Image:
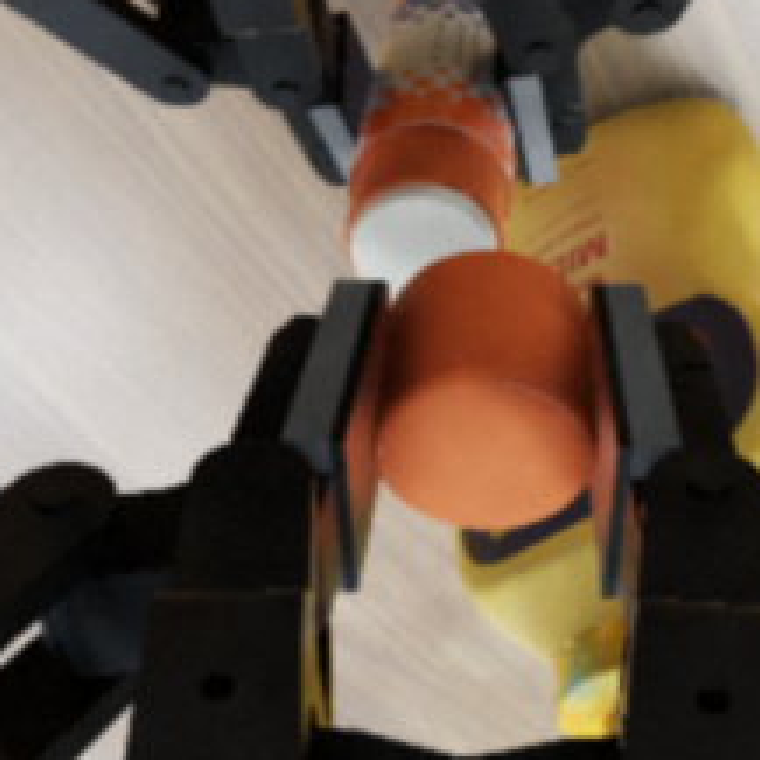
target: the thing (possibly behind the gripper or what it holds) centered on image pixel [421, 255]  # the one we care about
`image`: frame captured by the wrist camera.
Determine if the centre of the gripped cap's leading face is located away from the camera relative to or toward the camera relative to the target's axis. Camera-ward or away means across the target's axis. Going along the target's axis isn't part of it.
Toward

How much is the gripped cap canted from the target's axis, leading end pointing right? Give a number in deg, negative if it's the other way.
-0.5

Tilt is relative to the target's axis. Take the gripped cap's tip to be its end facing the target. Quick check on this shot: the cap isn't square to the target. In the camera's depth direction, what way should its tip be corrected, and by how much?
Toward the camera, 2.8°

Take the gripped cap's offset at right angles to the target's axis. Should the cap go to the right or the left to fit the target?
It should go to the left.

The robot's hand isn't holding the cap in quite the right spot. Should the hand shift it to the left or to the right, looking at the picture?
It should shift it to the left.

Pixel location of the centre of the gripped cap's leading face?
(488, 332)

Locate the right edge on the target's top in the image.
(495, 262)

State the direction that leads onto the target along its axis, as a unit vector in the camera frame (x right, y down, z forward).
[0.05, -0.54, 0.84]

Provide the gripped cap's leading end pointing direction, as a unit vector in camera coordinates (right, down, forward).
[0.04, -0.50, 0.87]

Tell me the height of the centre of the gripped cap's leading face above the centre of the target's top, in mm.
20 mm

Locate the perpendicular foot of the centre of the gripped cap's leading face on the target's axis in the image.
(409, 339)
